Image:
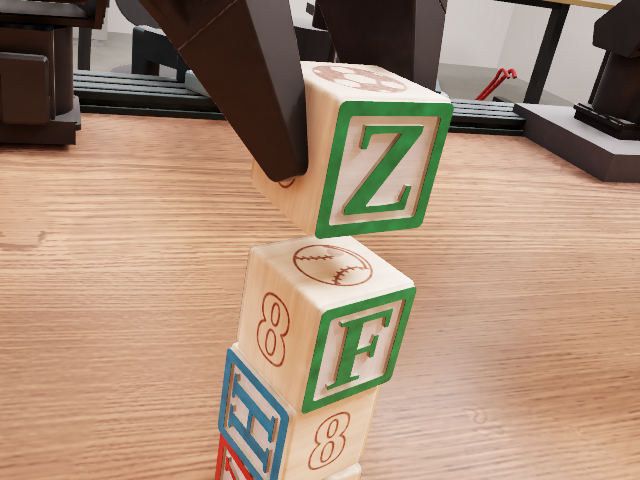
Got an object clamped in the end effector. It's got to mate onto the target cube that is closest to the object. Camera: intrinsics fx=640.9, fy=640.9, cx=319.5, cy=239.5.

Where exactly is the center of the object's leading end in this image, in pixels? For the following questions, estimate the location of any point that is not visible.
(333, 205)
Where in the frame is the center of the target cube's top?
(333, 263)
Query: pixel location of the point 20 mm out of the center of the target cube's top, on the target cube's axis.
(348, 186)
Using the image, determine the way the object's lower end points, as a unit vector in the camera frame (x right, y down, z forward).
[-0.18, 0.88, 0.44]
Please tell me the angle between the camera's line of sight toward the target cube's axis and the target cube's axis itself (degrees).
62°
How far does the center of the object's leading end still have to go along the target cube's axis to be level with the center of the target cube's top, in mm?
14 mm
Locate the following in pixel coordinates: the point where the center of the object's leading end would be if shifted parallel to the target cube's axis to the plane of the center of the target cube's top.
(323, 258)
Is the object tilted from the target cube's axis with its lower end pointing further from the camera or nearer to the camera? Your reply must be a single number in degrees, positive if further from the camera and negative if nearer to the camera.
-1
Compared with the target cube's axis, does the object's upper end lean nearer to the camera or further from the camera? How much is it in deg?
Further, 1°
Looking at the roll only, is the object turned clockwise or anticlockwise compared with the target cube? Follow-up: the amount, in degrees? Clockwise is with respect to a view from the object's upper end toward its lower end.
Clockwise, 5°
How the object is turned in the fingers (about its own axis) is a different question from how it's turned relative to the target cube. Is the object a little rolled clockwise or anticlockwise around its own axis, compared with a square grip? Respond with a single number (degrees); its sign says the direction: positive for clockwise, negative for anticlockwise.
6
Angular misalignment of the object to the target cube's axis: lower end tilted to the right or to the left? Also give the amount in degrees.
Left, 1°
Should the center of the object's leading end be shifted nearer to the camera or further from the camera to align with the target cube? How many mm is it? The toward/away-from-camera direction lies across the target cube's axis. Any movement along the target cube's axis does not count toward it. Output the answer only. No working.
Nearer, 2 mm
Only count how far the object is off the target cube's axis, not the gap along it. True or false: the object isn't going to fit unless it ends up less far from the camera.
True
